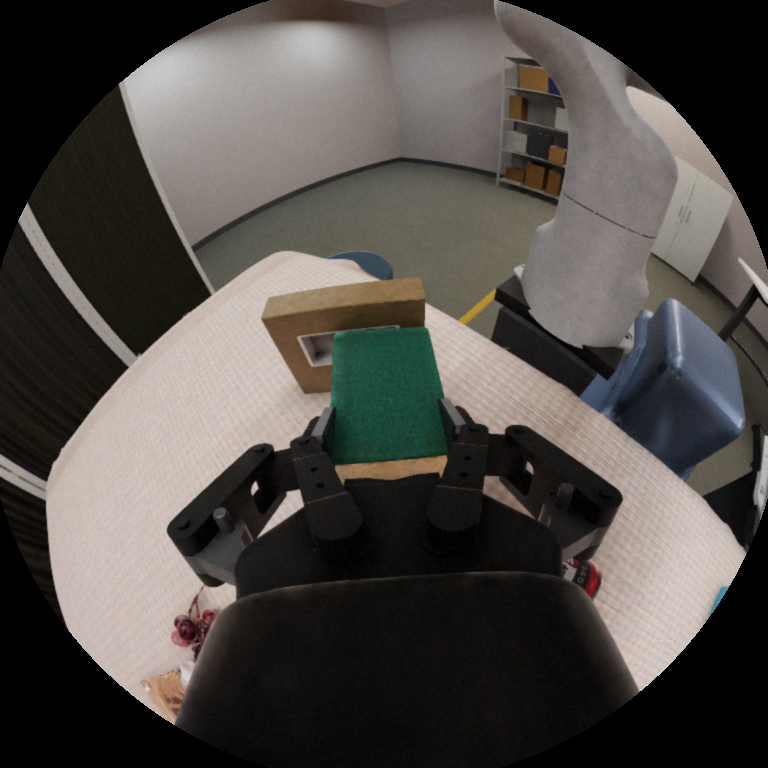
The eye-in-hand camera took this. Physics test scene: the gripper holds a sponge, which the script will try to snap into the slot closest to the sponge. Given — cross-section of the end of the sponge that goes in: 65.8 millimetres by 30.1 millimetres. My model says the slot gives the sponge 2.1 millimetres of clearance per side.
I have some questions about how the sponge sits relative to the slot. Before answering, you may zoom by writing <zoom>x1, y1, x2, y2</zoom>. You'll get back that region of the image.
<zoom>210, 220, 500, 510</zoom>
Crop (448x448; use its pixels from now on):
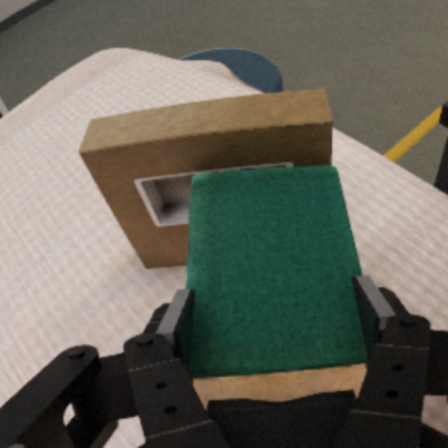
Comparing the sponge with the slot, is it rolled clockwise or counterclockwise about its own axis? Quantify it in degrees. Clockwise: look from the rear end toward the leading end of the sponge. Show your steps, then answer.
Across its leading end, its midline runs from (198, 197) to (333, 187)
Matched to the slot, that would run from (198, 199) to (333, 184)
So it's rolled about 3° clockwise
Final answer: clockwise, 3°
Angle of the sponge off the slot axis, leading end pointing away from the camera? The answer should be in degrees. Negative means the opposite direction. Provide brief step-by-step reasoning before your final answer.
Leading end at (265, 191)
50 mm back along its center line: (271, 275)
If it were straight, that would be at (270, 283)
The difference has a component of 7.6 px towards the camera
At about 1.27 px/mm, that's 7.6 / 1.27 = 6.0 mm
Its rear end leans asin(6.0 / 50) = 7° that way, so its leading end points away from the camera
Final answer: 7
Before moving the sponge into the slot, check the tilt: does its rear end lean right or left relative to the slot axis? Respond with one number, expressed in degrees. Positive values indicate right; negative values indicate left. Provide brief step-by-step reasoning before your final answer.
Leading end at (265, 191)
50 mm back along its center line: (271, 275)
If it were straight, that would be at (270, 283)
The difference has a component of 1.0 px right
At about 2.49 px/mm, that's 1.0 / 2.49 = 0.4 mm
Its rear end leans asin(0.4 / 50) = 0° that way
Final answer: 0
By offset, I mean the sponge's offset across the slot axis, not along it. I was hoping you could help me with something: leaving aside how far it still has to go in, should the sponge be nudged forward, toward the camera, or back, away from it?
back
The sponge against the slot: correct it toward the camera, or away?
away
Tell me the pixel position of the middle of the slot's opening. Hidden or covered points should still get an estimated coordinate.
(217, 196)
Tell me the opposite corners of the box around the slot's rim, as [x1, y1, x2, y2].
[139, 164, 290, 224]
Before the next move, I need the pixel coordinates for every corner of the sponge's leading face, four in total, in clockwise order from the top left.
(192, 172), (334, 162), (331, 210), (202, 219)
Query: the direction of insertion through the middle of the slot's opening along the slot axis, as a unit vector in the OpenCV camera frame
[-0.04, -0.83, 0.56]
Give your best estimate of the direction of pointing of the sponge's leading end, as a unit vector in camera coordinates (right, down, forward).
[-0.05, -0.76, 0.65]
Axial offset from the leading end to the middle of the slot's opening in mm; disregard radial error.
3.5 mm
